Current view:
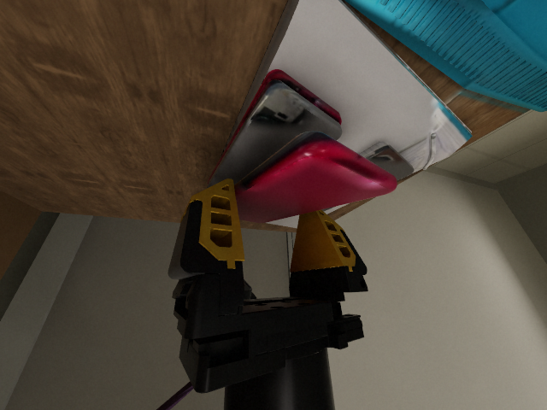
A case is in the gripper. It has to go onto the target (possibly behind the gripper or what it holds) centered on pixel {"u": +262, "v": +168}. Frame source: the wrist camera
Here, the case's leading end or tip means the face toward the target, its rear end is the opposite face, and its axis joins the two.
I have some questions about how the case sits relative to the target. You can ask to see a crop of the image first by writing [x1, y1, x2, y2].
[180, 0, 520, 340]
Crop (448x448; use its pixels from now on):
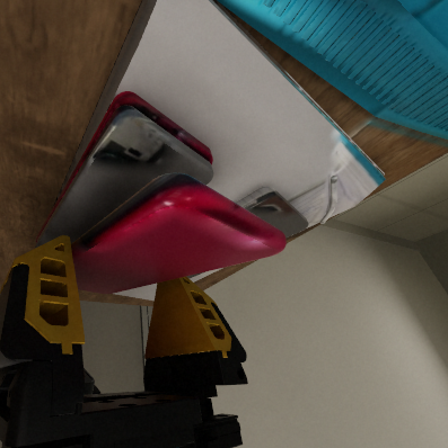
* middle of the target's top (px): x=108, y=221
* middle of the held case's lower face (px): x=122, y=258
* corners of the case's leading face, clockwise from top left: x=34, y=271, x=172, y=160, x=290, y=233, x=108, y=286
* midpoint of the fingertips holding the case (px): x=120, y=257
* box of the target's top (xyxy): [34, 109, 219, 268]
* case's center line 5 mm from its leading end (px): x=122, y=265
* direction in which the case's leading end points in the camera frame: [0.07, -0.96, 0.28]
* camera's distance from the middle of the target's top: 17.5 cm
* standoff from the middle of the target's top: 38 mm
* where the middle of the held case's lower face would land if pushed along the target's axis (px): x=121, y=210
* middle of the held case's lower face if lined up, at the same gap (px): x=107, y=267
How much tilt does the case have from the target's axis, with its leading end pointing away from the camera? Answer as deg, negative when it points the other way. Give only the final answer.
-10
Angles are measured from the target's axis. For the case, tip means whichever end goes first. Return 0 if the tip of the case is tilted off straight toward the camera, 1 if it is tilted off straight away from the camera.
0
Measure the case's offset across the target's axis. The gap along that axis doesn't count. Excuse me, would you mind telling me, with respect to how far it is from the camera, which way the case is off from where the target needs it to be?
Too near the camera
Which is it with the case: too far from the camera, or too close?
Too close to the camera, 12 mm.
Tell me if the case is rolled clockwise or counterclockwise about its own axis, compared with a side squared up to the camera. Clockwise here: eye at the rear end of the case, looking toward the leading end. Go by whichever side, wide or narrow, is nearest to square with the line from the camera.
clockwise
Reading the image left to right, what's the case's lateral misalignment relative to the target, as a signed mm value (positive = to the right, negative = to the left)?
+9 mm
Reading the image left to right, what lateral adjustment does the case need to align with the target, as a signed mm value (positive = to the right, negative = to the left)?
-9 mm
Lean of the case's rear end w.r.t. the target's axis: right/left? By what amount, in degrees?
5 deg left
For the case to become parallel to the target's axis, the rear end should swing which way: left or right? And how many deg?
5 deg right
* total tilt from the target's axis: 11 deg
